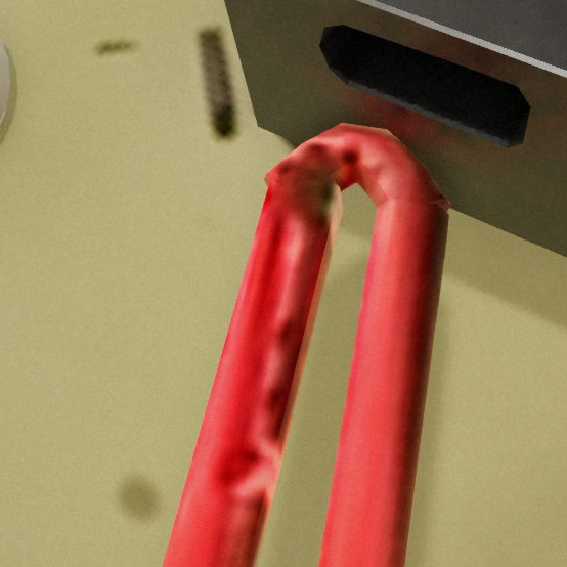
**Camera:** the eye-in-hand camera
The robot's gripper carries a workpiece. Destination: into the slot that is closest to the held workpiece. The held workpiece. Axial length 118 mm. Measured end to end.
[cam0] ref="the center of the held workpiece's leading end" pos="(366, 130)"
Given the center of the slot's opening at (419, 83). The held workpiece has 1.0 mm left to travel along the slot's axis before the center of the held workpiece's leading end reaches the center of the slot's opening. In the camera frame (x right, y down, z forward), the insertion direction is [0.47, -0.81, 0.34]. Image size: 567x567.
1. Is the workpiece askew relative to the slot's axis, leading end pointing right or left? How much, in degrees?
left, 17°
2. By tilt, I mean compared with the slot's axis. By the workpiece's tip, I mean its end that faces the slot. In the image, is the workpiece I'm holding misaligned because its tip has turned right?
No
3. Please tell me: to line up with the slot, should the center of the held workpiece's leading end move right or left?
right
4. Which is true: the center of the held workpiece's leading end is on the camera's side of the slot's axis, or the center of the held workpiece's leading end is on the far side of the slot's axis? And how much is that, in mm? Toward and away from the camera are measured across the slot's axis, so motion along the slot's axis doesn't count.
far side, 12.6 mm
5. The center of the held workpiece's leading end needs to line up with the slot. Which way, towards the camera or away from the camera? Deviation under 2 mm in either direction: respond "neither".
towards
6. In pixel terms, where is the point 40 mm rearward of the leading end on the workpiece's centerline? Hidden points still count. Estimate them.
(297, 461)
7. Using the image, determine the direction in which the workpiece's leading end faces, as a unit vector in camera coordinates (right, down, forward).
[0.19, -0.92, 0.36]
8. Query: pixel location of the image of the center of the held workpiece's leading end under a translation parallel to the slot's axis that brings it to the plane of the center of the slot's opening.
(370, 124)
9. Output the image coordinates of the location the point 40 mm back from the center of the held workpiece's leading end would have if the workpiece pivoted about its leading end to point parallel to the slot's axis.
(186, 420)
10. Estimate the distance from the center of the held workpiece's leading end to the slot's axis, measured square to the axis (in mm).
12.8 mm
